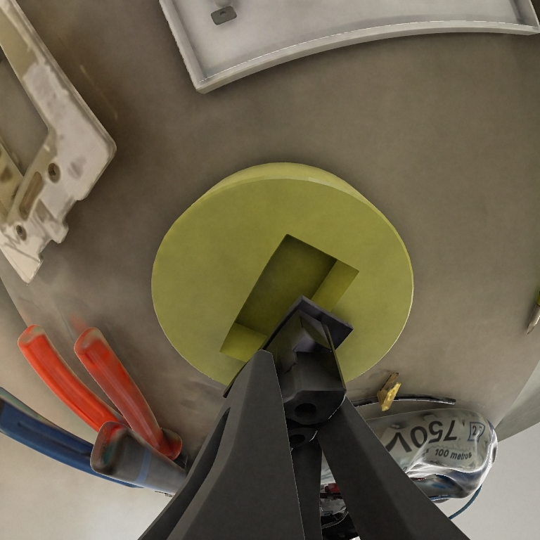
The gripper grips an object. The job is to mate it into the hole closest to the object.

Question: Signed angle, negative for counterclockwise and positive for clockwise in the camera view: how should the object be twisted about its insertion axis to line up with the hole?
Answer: -7°
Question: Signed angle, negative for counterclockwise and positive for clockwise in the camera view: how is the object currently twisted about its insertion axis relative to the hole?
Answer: 7°
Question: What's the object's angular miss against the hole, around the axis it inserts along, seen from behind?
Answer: 7 degrees clockwise
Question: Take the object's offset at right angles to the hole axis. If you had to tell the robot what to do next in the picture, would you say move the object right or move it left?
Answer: I'd say move it left.
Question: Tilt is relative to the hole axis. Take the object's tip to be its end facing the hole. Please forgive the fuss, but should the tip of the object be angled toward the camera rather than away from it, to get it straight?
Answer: Yes
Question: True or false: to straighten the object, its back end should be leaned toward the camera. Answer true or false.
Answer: false
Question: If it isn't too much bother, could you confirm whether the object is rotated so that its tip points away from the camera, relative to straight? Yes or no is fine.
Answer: Yes
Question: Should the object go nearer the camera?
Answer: Yes
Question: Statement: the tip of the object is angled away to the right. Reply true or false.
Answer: false
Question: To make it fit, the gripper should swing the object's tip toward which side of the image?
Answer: Right
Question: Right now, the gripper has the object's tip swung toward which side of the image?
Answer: Left
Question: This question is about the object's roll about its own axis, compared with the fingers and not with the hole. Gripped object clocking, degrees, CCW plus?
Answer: -7°
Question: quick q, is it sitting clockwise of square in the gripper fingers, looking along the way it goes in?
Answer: yes
